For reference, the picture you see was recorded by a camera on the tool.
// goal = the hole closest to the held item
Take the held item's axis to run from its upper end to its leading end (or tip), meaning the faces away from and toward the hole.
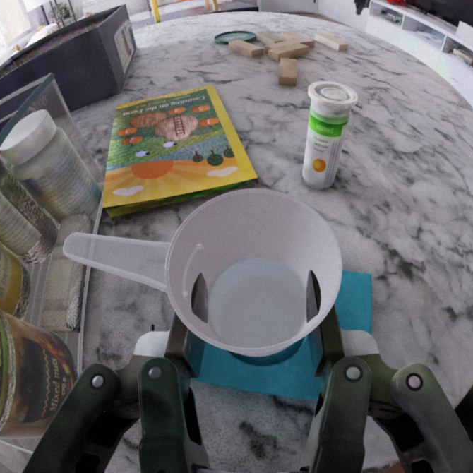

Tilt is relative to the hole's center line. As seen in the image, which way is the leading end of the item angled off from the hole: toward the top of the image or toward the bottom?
top
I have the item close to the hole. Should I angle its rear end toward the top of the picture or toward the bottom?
Top
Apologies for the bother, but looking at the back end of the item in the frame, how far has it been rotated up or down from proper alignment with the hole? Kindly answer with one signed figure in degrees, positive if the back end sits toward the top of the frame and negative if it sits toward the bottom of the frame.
-5°
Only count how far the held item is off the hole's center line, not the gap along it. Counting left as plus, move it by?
-3 mm
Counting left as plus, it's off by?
3 mm
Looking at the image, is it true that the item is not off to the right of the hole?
Yes
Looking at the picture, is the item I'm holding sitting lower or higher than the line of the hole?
lower
